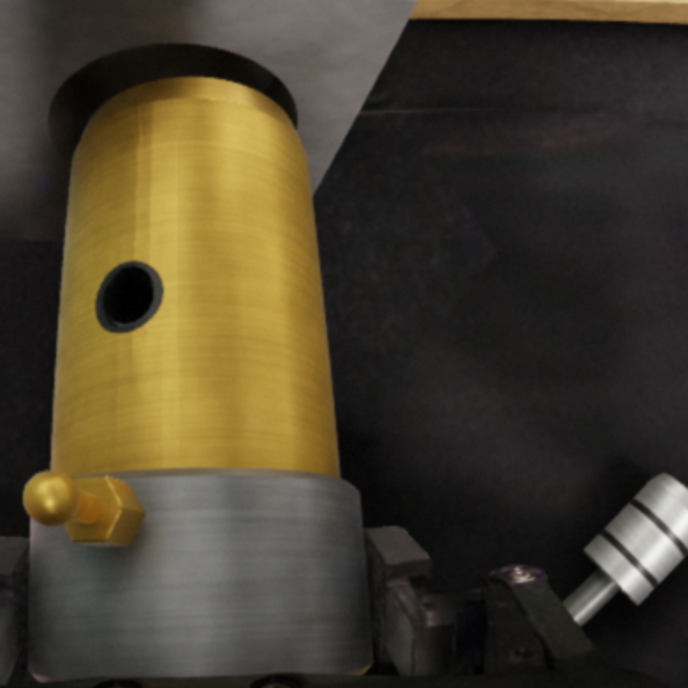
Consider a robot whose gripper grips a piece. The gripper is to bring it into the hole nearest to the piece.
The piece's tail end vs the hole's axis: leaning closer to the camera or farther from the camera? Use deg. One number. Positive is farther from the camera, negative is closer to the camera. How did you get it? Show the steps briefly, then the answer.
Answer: If it were straight, the piece would be seen about 54° from end-on
It's seen about 53° from end-on
Its tail end leans 54 - 53 = 1° closer to the camera, so its leading end points farther from the camera
Answer: -1
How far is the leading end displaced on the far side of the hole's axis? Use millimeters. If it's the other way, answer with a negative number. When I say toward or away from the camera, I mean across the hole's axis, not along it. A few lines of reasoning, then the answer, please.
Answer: Leading end at (189, 146), hole at (172, 129)
Gap along the axis ≈ 1.0 mm
Pushed straight in, it lands at (189, 143)
Its miss has a component of 14.0 px farther from the camera
Scale that way ≈ 2.76 px/mm
Offset = 14.0 / 2.76 = 5.1 mm
Answer: 5.1
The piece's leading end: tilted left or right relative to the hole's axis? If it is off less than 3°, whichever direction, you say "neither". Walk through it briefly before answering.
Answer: Leading end at (189, 146)
50 mm back along its center line: (192, 367)
If it were straight, that would be at (196, 368)
The difference has a component of 3.5 px left
At about 5.43 px/mm, that's 3.5 / 5.43 = 0.6 mm
Its tail end leans asin(0.6 / 50) = 1° that way, so its leading end points right
Answer: neither
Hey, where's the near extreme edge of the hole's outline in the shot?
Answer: (170, 43)
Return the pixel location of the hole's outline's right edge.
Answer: (296, 127)
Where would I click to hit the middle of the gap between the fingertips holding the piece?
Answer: (199, 592)
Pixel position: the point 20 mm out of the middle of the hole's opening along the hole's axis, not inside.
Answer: (173, 210)
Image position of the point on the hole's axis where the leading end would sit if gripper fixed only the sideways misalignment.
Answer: (172, 133)
